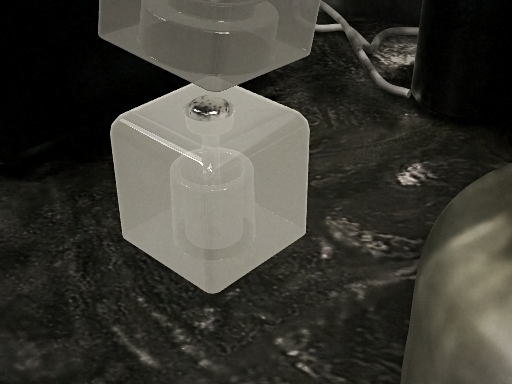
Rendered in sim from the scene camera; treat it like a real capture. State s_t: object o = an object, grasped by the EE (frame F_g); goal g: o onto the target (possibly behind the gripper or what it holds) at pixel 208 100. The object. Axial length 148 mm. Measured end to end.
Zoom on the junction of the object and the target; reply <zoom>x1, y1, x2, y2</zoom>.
<zoom>50, 0, 320, 270</zoom>
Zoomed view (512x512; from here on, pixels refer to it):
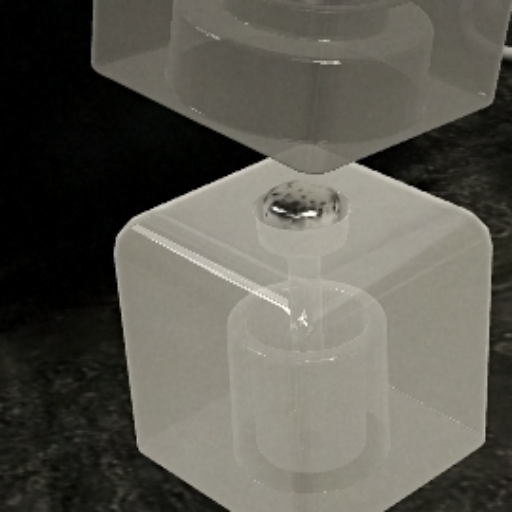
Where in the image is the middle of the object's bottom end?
(296, 86)
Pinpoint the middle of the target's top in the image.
(301, 190)
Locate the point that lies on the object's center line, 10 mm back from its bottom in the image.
(303, 26)
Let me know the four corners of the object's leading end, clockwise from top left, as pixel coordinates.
(81, 68), (283, 11), (500, 104), (312, 182)
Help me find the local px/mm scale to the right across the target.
6.1
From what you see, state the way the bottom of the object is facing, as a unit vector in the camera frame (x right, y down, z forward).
[-0.14, 0.83, 0.54]
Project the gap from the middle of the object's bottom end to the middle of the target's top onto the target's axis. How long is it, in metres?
0.0182 m
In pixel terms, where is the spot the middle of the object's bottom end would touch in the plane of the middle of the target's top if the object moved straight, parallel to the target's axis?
(300, 190)
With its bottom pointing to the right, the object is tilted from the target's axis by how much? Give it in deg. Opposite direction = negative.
-8.5
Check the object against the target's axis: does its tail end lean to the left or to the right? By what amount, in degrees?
8.5 degrees right
